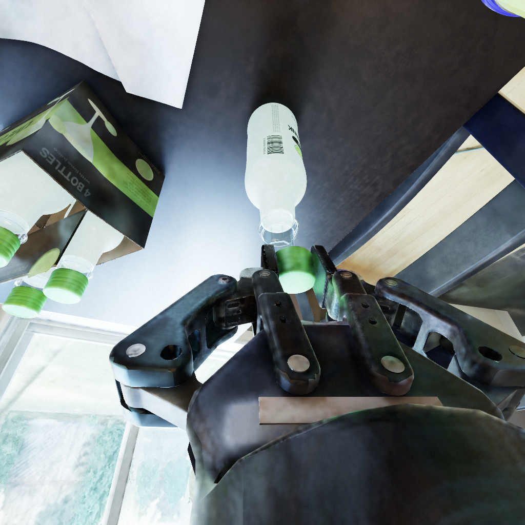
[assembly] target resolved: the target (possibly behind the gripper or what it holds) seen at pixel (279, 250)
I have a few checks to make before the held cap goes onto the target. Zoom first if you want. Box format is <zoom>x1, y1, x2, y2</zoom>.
<zoom>220, 210, 330, 320</zoom>
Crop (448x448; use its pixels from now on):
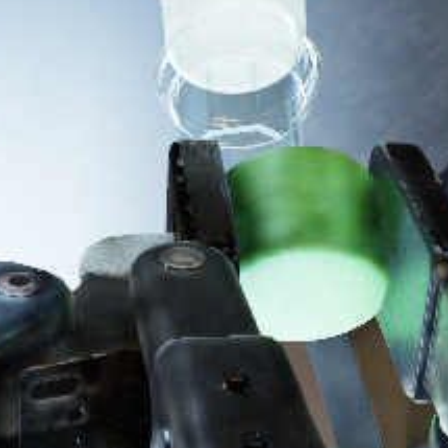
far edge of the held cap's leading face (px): [295, 249]
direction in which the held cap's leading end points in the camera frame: [-0.02, -0.79, 0.61]
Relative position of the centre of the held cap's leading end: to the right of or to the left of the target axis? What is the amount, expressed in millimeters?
7.2 mm right
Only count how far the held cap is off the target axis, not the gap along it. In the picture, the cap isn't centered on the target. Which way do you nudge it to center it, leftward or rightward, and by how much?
Leftward, 7.2 mm
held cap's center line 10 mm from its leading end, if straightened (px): [298, 253]
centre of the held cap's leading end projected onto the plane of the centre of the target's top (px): [288, 147]
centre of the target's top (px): [243, 166]
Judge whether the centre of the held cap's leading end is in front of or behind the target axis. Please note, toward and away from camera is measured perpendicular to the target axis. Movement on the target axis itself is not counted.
in front
